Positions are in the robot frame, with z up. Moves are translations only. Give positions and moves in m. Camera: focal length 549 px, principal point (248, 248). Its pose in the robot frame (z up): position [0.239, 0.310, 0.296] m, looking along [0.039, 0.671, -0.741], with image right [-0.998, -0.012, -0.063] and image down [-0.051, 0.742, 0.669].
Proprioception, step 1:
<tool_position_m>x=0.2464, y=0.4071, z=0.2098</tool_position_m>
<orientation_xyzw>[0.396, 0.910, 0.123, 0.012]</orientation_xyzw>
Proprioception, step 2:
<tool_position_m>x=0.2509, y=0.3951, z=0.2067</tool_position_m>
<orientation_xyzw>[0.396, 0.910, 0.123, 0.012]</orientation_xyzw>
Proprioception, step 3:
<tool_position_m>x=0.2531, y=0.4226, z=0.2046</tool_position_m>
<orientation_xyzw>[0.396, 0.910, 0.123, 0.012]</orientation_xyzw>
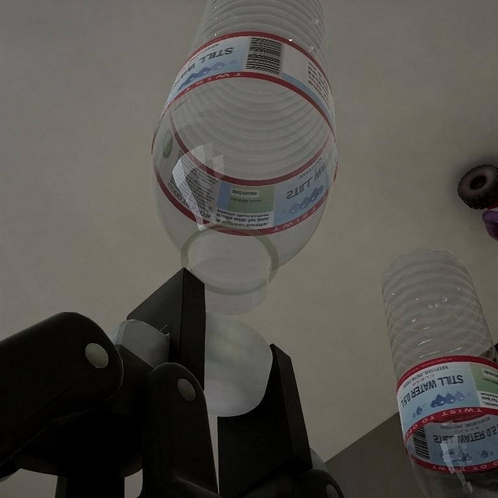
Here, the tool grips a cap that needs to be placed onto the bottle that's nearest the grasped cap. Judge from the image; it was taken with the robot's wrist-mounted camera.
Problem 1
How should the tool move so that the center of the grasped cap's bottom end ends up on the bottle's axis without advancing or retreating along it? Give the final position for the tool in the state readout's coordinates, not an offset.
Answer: x=0.2523, y=0.4185, z=0.2046

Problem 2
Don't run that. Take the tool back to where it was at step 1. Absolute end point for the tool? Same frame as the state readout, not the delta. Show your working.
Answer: Now at x=0.2531, y=0.4226, z=0.2046
Move by x=-0.0067, y=-0.0155, z=0.0052
x: 0.2531 - 0.0067 = 0.2464
y: 0.4226 - 0.0155 = 0.4071
z: 0.2046 + 0.0052 = 0.2098
=> x=0.2464, y=0.4071, z=0.2098
